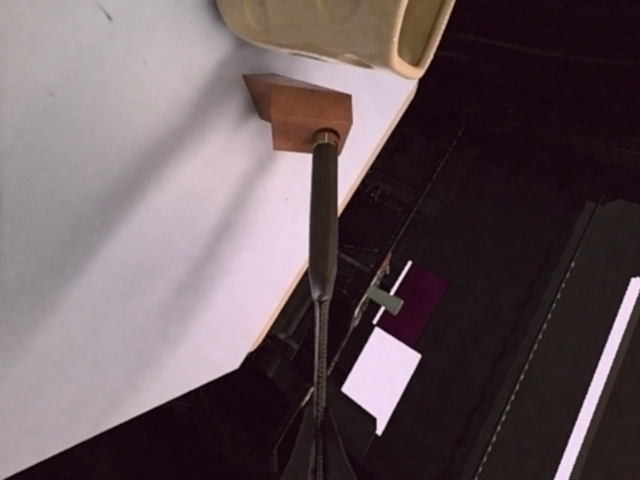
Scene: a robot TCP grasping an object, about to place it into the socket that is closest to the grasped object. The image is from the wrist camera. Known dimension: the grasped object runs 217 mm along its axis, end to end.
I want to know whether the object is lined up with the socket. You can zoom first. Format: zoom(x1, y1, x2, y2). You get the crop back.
zoom(270, 120, 380, 230)
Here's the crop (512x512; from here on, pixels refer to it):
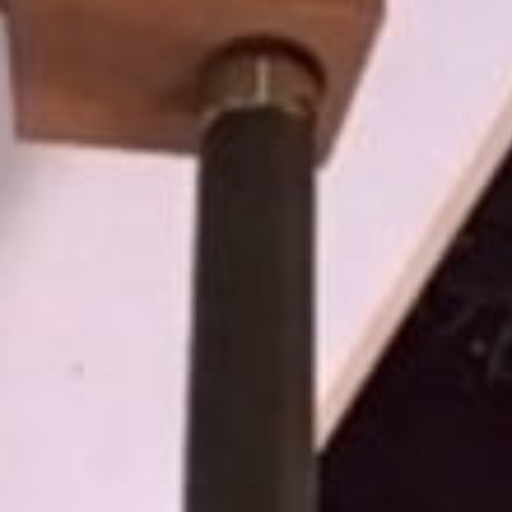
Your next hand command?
It's lined up and straight, so slide it straight in.
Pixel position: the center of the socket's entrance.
(260, 83)
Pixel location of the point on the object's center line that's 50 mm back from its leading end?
(260, 386)
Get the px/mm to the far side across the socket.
4.4
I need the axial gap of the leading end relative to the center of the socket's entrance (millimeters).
1 mm
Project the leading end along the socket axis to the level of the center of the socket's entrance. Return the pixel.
(259, 83)
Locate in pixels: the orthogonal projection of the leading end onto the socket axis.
(260, 89)
